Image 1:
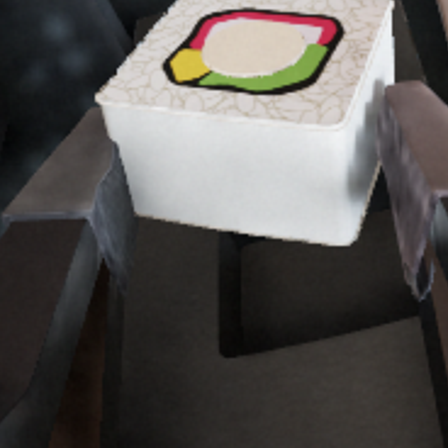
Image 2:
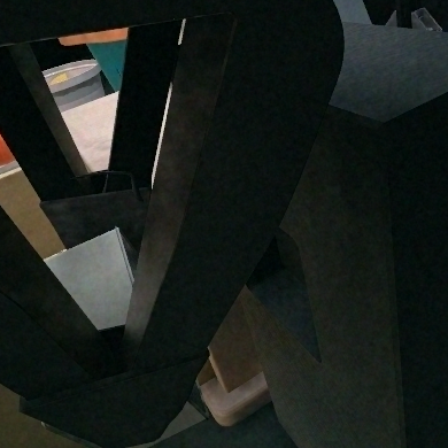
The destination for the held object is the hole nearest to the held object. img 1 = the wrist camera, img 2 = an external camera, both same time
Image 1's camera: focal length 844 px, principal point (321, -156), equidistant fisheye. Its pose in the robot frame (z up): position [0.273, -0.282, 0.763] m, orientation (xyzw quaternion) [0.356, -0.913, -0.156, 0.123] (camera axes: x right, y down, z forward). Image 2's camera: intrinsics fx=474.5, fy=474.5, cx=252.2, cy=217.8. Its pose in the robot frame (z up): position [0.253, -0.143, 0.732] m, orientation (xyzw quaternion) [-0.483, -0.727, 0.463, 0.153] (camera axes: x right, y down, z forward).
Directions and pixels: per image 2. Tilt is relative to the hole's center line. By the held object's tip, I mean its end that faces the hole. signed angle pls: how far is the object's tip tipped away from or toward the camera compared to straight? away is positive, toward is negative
-12°
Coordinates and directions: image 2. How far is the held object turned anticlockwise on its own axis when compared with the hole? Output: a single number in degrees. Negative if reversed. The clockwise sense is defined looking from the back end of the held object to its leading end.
-19
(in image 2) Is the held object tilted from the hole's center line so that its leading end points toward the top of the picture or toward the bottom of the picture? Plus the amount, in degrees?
4° down
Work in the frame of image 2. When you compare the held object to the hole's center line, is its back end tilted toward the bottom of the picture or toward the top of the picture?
up
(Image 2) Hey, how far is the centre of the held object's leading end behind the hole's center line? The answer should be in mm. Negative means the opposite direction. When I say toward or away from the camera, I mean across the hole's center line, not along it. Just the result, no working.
+0.1
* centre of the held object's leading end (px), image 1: (268, 158)
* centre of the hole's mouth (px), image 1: (315, 256)
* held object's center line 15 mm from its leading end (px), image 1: (258, 84)
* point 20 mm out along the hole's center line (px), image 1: (282, 187)
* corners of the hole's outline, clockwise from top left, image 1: (217, 207), (398, 160), (435, 310), (218, 360)
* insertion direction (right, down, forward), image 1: [0.28, 0.88, 0.39]
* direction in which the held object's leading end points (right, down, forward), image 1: [0.08, 0.95, 0.30]
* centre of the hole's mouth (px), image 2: (265, 268)
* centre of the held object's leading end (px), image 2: (165, 324)
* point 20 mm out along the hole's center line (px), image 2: (194, 308)
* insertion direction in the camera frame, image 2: [0.84, -0.43, 0.32]
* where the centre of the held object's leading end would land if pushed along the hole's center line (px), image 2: (265, 268)
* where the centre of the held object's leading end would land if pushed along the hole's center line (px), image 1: (315, 256)
